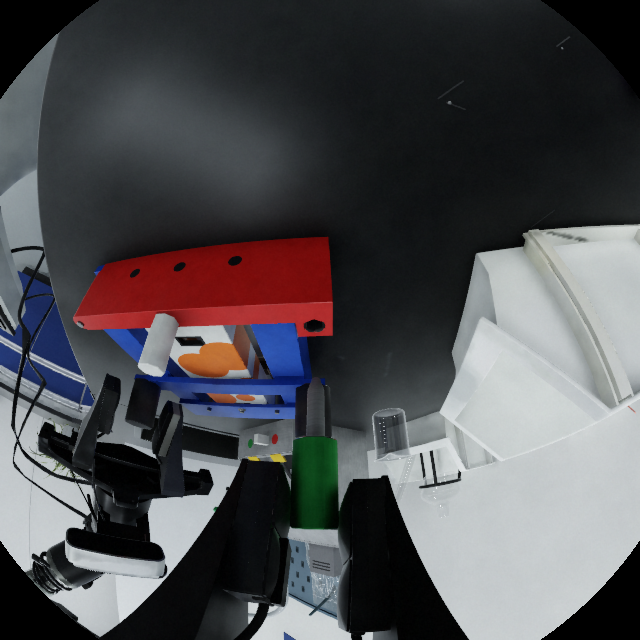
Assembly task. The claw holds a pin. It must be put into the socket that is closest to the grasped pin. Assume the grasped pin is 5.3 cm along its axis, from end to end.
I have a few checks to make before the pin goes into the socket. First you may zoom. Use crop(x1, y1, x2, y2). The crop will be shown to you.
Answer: crop(230, 260, 430, 460)
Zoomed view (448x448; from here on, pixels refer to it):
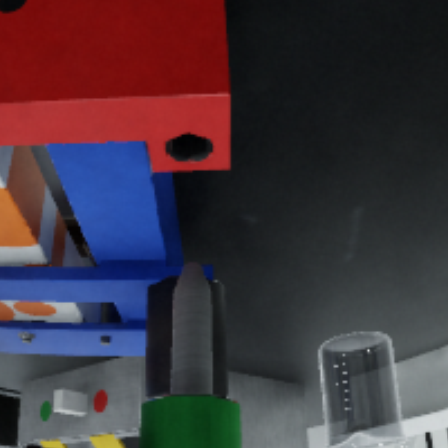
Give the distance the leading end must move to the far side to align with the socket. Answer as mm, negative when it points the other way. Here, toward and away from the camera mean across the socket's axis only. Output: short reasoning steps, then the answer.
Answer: Leading end at [192, 265], socket at [189, 149]
Gap along the axis ≈ 26.6 mm
Pushed straight in, it lands at [191, 135]
Its miss has a component of 13.9 px to the near side
Scale that way ≈ 3.04 px/mm
Offset = 13.9 / 3.04 = 4.6 mm
Final answer: +4.6
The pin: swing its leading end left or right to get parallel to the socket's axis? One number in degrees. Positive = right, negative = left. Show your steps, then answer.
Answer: Leading end at [192, 265]
20 mm back along its center line: [191, 380]
If it were straight, that would be at [194, 384]
The difference has a component of 3.0 px left
At about 6.69 px/mm, that's 3.0 / 6.69 = 0.4 mm
Its rear end leans asin(0.4 / 20) = 1° that way, so its leading end points right
Final answer: -1
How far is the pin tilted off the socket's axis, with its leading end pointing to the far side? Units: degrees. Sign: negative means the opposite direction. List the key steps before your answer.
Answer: If it were straight, the pin would be seen about 66° from end-on
It's seen about 60° from end-on
Its rear end leans 66 - 60 = 6° to the near side, so its leading end points to the far side
Final answer: +6
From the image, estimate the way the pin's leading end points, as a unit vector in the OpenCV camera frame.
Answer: [0.00, -0.74, 0.67]
